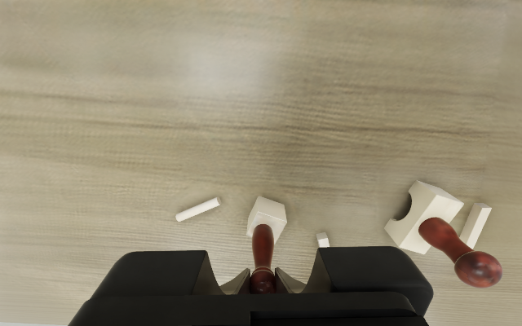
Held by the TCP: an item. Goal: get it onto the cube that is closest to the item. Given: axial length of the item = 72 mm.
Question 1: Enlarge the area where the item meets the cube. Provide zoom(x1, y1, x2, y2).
zoom(190, 180, 320, 310)
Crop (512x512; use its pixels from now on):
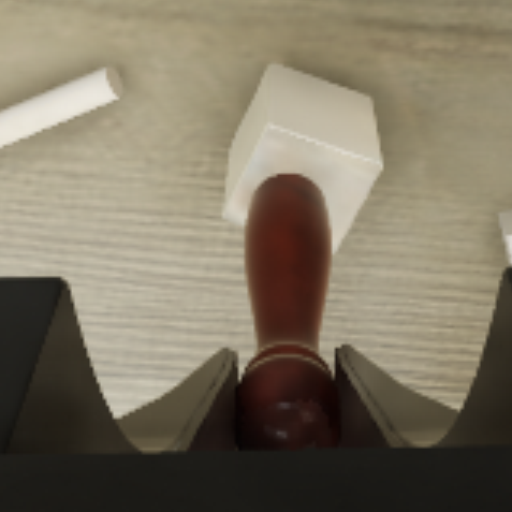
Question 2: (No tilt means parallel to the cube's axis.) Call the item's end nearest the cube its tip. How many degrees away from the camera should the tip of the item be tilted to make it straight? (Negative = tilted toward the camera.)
-9°
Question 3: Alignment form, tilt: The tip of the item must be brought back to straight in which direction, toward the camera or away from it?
The tip must be brought back 9° toward the camera.
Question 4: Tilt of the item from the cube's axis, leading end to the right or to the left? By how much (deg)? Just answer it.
0°
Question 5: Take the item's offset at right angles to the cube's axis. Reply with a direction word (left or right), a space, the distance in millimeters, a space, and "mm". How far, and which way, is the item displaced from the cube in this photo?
left 3.3 mm
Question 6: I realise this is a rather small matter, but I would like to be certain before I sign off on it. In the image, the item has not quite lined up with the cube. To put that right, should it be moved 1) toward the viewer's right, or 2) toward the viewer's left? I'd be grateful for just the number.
1
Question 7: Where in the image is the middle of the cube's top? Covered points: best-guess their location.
(302, 195)
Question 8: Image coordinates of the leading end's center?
(287, 206)
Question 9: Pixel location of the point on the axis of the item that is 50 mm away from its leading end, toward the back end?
(289, 358)
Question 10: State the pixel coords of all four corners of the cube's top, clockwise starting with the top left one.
(267, 126), (385, 167), (334, 259), (221, 222)
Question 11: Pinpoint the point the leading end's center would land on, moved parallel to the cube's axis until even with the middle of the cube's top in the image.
(287, 197)
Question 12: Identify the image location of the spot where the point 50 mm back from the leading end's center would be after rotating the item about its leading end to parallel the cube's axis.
(290, 393)
